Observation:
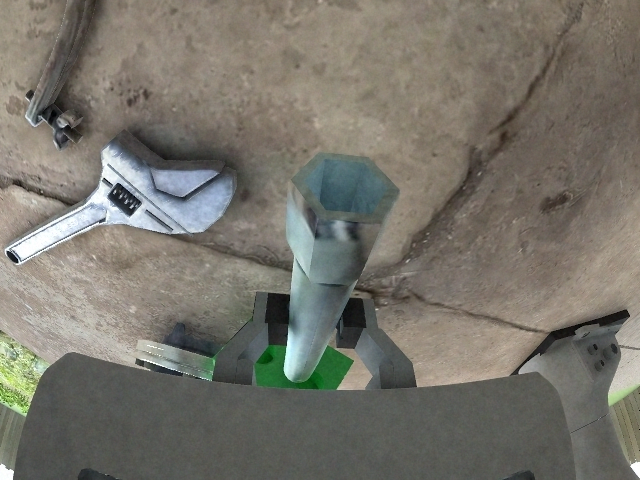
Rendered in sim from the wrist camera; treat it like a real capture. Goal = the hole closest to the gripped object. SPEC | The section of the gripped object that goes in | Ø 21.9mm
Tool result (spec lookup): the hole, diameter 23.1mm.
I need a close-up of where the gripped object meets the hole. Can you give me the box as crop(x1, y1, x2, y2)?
crop(230, 310, 350, 430)
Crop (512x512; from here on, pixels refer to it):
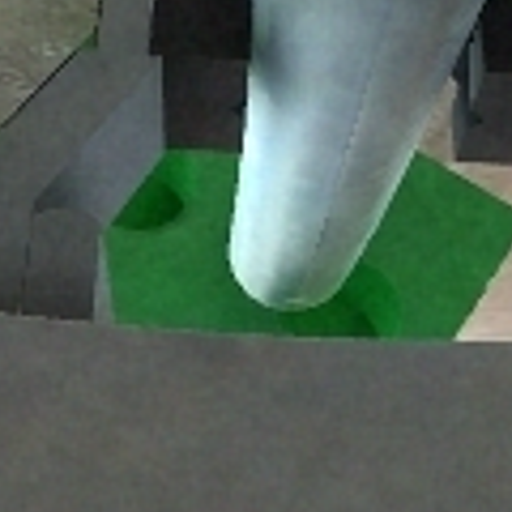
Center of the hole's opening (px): [340, 311]
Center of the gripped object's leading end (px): [290, 252]
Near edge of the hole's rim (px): [319, 364]
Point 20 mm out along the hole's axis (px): [358, 271]
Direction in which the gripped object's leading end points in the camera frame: [-0.12, 0.59, 0.80]
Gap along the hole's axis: 14.3 mm
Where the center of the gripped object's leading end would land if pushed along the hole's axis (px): [280, 281]

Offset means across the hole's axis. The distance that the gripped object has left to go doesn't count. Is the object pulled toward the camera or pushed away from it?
pushed

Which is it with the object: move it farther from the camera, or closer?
Move it closer to the camera, 1.4 mm.

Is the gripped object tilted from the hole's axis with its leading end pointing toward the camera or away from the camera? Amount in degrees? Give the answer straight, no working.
Away, 11°

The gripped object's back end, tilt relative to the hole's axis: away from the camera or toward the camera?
Toward

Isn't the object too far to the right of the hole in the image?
No
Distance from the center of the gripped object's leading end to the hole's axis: 12.4 mm
